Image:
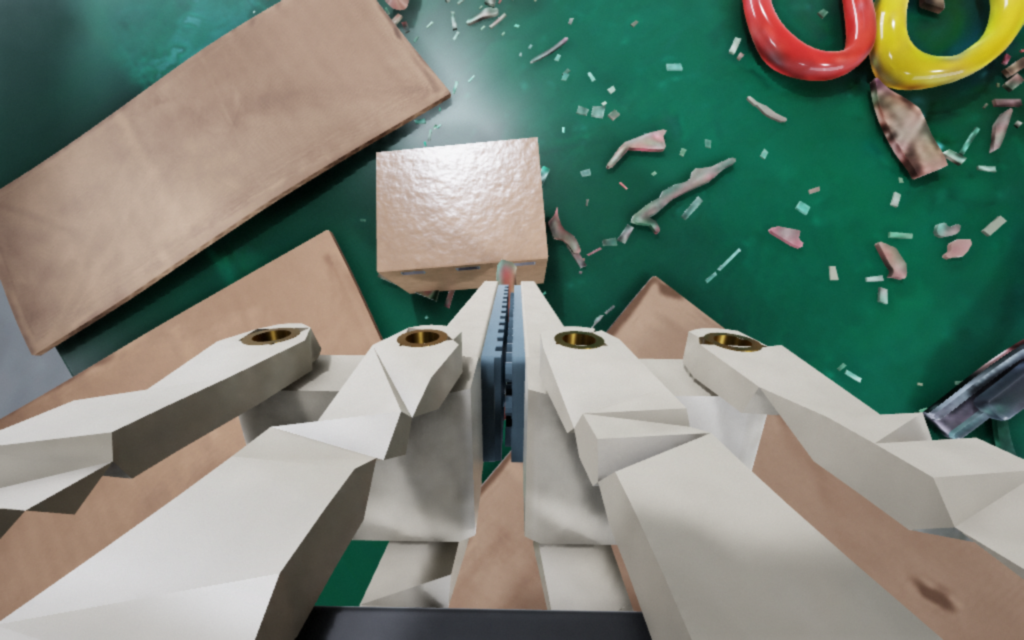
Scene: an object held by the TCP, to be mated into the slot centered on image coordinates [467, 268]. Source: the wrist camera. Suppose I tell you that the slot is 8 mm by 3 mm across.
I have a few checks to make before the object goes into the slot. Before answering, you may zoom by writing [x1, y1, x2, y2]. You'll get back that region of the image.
[410, 170, 600, 360]
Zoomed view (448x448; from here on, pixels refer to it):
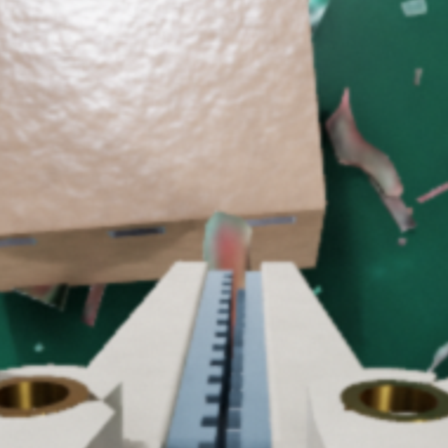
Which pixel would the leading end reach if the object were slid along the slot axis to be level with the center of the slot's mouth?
(224,203)
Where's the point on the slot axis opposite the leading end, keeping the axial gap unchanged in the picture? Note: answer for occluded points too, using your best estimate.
(137,241)
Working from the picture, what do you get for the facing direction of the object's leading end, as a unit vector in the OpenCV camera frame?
[-0.05, -0.97, 0.24]
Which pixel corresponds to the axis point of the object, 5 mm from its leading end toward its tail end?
(226,246)
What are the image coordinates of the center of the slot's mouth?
(136,232)
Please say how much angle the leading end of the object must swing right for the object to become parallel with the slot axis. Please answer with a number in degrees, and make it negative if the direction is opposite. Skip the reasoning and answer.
-1
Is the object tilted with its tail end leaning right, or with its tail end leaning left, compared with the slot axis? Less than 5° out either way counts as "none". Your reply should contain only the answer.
none
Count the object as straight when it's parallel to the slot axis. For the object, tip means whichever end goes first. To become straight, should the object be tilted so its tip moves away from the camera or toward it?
It should be tilted so its tip moves toward the camera.
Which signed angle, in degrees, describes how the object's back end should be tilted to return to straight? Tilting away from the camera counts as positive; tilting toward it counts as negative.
+5°
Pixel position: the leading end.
(225,213)
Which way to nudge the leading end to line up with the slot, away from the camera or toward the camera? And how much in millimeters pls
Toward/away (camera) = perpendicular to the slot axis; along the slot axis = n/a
away, 11.4 mm
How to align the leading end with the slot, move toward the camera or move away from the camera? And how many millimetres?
away, 11.4 mm
